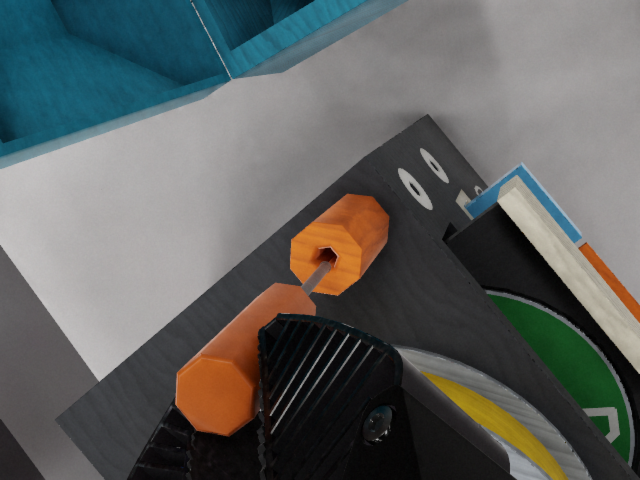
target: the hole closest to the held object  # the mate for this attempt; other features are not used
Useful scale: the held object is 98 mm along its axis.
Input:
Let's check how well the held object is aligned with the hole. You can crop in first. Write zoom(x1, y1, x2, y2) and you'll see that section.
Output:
zoom(260, 220, 360, 320)
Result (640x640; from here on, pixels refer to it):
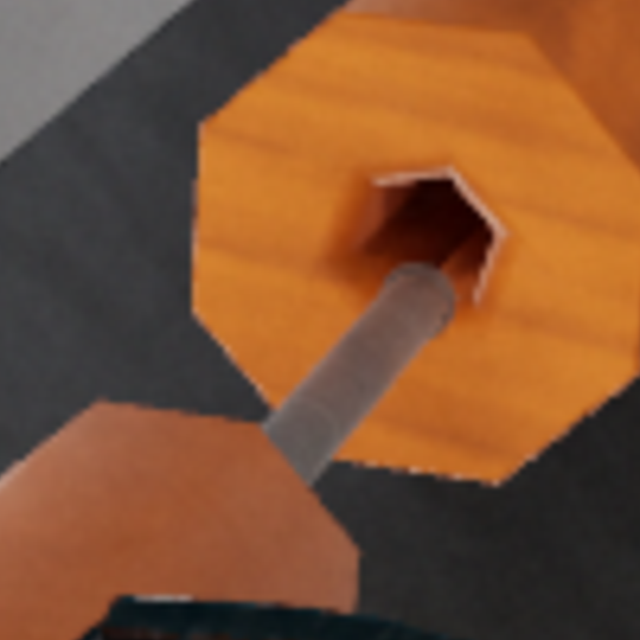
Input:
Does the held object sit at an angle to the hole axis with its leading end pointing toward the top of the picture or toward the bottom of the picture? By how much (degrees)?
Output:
3° down
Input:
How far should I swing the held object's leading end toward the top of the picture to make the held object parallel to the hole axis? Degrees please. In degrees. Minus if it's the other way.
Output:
+3
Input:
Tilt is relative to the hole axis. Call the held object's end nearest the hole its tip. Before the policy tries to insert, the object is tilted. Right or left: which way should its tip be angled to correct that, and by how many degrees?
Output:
Right, 4 degrees
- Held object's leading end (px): (424, 293)
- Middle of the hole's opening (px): (417, 249)
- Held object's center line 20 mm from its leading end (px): (332, 401)
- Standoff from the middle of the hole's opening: 7 mm
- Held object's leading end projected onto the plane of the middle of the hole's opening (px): (463, 252)
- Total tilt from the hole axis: 5°
